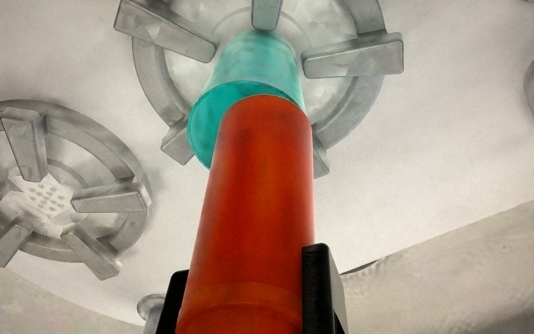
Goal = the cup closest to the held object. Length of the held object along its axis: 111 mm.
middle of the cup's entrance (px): x=248, y=136
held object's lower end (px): x=265, y=133
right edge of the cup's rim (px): x=306, y=144
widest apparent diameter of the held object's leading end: 93 px
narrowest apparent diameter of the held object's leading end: 77 px
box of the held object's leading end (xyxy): [219, 92, 311, 169]
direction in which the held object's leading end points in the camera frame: [0.06, -0.62, 0.78]
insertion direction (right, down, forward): [0.05, -0.61, 0.79]
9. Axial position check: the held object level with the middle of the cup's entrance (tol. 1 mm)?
no
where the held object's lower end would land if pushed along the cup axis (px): x=265, y=129
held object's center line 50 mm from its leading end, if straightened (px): x=255, y=225
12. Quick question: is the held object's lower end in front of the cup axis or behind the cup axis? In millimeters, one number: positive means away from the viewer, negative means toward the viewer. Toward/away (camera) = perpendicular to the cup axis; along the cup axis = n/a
-4.7
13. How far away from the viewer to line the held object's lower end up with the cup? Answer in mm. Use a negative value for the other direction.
4.7
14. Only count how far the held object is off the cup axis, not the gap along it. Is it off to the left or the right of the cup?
right
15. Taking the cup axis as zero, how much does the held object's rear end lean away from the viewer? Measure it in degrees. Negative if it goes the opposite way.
1.0
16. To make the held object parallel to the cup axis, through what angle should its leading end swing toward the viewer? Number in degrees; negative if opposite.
-1.0
